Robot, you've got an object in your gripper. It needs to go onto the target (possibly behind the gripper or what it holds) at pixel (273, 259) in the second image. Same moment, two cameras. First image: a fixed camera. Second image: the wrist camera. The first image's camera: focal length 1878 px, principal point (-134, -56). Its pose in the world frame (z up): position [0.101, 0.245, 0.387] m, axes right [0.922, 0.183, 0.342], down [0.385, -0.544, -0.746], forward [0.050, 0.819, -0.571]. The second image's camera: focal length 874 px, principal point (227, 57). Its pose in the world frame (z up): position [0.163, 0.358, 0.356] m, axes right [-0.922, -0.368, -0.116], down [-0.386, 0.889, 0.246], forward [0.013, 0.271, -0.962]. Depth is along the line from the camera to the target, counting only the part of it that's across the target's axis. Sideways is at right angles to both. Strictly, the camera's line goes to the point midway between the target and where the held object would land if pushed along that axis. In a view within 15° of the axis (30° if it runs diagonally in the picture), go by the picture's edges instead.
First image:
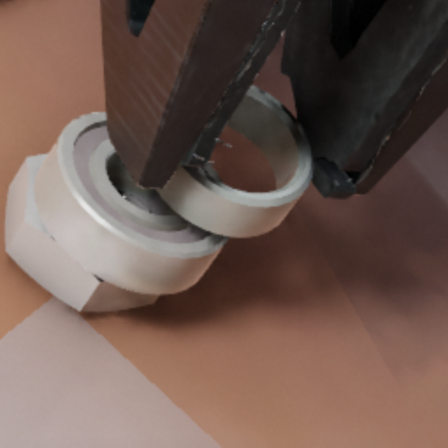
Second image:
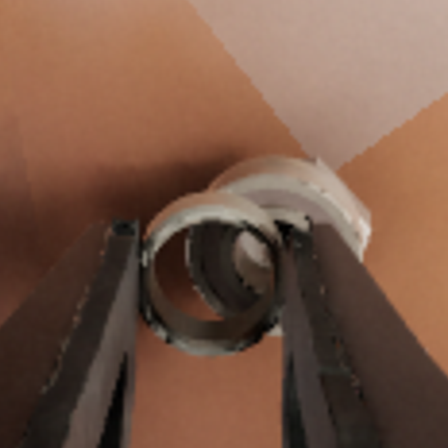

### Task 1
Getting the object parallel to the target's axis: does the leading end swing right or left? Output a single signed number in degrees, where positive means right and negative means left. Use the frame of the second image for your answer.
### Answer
4
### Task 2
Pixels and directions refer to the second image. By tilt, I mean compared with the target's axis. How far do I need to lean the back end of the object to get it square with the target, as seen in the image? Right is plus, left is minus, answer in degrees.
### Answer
-4°
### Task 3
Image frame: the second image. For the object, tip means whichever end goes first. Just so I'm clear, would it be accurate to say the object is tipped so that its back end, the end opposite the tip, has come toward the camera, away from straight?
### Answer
Yes
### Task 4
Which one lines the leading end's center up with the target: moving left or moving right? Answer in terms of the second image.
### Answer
Right
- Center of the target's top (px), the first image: (148, 179)
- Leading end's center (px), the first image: (215, 173)
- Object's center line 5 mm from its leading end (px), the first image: (233, 147)
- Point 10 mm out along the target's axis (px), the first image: (187, 116)
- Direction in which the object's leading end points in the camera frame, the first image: [-0.26, 0.66, 0.70]
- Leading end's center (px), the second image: (212, 262)
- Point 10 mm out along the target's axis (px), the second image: (267, 301)
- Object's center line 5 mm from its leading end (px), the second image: (211, 277)
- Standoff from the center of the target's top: 2.7 mm
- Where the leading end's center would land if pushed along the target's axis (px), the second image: (215, 251)
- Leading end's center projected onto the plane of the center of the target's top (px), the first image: (204, 190)
